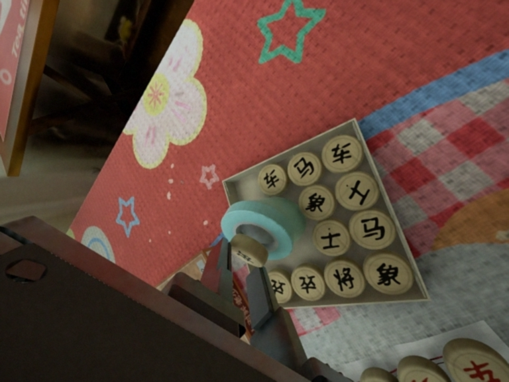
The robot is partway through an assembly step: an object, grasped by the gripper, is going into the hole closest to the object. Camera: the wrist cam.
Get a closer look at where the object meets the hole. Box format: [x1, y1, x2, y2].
[200, 180, 300, 280]
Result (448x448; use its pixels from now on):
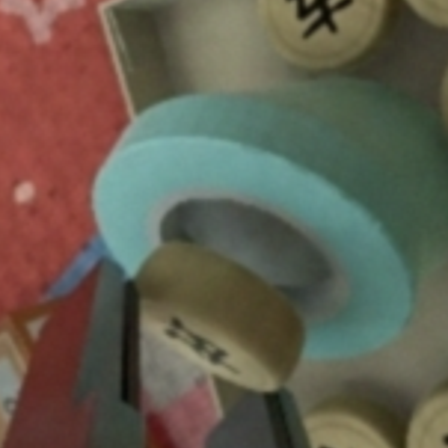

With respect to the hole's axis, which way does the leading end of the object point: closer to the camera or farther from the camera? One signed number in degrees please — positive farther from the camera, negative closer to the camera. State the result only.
-14

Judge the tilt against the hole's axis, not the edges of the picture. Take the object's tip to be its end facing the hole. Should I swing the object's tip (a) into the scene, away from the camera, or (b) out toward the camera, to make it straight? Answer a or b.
a

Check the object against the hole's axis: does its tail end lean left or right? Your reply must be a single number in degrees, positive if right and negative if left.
-6

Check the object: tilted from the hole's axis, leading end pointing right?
Yes

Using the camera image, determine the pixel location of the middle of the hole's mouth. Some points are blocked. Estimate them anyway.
(245, 260)

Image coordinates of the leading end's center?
(234, 285)

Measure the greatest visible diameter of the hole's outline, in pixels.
187

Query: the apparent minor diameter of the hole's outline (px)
100

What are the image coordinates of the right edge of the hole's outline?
(331, 299)

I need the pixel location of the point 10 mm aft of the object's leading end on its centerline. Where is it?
(202, 341)

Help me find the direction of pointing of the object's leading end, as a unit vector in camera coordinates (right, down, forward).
[0.48, -0.73, 0.49]

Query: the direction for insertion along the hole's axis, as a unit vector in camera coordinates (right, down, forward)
[0.34, -0.64, 0.69]

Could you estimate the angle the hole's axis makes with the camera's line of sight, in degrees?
58

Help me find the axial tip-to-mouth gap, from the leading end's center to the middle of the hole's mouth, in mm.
5

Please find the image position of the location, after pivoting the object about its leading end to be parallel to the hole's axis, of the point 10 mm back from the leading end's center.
(211, 339)

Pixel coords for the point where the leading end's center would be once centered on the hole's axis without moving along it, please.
(233, 286)

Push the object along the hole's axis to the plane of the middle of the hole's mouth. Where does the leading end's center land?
(245, 259)
